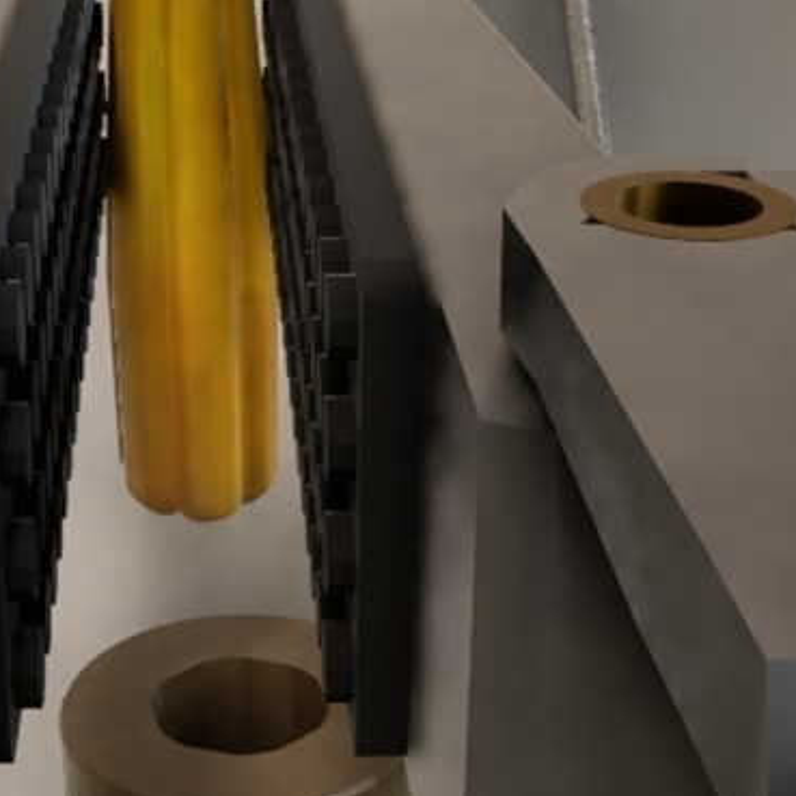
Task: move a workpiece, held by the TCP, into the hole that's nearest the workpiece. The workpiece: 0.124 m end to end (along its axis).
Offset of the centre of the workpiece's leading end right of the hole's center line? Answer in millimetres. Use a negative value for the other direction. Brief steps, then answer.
Leading end at (198, 482), hole at (239, 704)
Gap along the axis ≈ 21.1 mm
Pushed straight in, it lands at (206, 706)
Its miss has a component of 33.2 px left
Scale that way ≈ 11.82 px/mm
Offset = 33.2 / 11.82 = 2.8 mm
Answer: -2.8
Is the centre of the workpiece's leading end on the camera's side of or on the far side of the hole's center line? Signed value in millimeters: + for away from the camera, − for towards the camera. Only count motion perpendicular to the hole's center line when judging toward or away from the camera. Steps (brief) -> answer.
Leading end at (198, 482), hole at (239, 704)
Gap along the axis ≈ 21.1 mm
Pushed straight in, it lands at (206, 706)
Its miss has a component of 1.3 px towards the camera
Scale that way ≈ 6.49 px/mm
Offset = 1.3 / 6.49 = 0.2 mm
Answer: -0.2
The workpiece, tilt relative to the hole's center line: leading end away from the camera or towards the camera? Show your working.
If it were straight, the workpiece would be seen about 64° from end-on
It's seen about 47° from end-on
Its tail end leans 64 - 47 = 17° towards the camera, so its leading end points away from the camera
Answer: Away
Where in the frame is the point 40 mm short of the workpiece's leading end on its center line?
(181, 47)
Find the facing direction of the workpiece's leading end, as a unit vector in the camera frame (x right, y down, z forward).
[0.03, 0.77, 0.64]
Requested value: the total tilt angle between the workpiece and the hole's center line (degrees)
17°
